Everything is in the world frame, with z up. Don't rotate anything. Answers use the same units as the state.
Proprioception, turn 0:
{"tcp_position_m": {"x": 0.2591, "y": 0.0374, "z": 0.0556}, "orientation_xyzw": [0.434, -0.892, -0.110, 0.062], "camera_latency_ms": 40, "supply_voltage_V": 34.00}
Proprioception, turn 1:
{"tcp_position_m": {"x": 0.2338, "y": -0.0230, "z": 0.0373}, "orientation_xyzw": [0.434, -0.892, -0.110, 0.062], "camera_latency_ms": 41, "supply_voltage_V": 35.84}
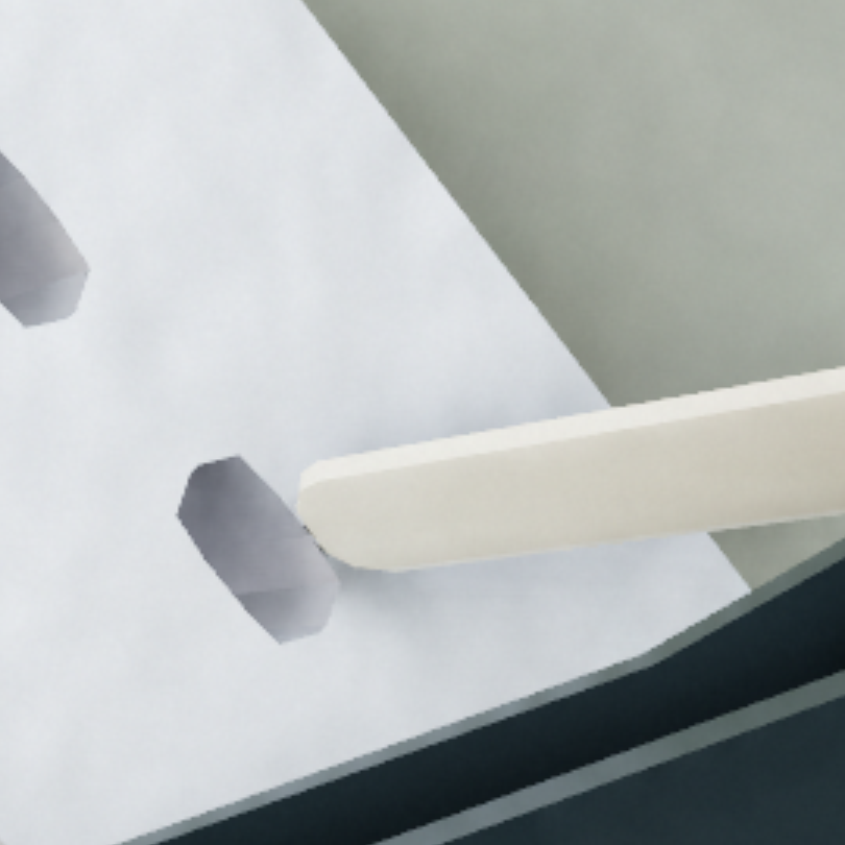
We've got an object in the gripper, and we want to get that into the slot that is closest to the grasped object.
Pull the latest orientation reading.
[0.434, -0.892, -0.110, 0.062]
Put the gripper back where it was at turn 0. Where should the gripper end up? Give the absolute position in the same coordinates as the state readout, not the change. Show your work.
Now at {"x": 0.2338, "y": -0.0230, "z": 0.0373}
Move by {"x": 0.0253, "y": 0.0604, "z": 0.0183}
x: 0.2338 + 0.0253 = 0.2591
y: -0.0230 + 0.0604 = 0.0374
z: 0.0373 + 0.0183 = 0.0556
So: {"x": 0.2591, "y": 0.0374, "z": 0.0556}
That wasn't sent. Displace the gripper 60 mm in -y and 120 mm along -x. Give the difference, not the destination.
{"x": -0.1200, "y": -0.0600, "z": 0.0000}
